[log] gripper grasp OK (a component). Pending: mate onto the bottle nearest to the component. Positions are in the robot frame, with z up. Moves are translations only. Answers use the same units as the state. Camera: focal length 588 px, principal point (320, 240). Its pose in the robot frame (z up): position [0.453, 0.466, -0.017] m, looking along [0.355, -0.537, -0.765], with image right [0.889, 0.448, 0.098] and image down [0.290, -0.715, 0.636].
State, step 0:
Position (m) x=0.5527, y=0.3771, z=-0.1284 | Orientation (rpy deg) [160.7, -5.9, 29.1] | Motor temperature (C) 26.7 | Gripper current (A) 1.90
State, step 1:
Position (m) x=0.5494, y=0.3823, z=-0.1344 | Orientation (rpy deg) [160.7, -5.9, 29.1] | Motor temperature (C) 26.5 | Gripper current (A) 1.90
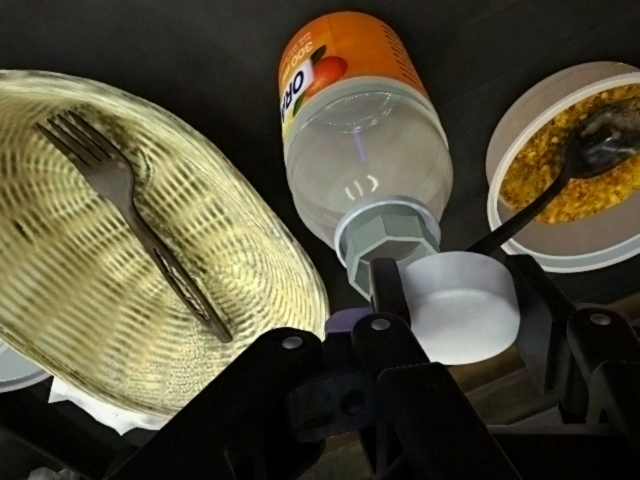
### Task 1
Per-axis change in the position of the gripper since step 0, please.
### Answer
x=-0.0033, y=0.0052, z=-0.0060
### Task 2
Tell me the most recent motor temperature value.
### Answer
26.5 C
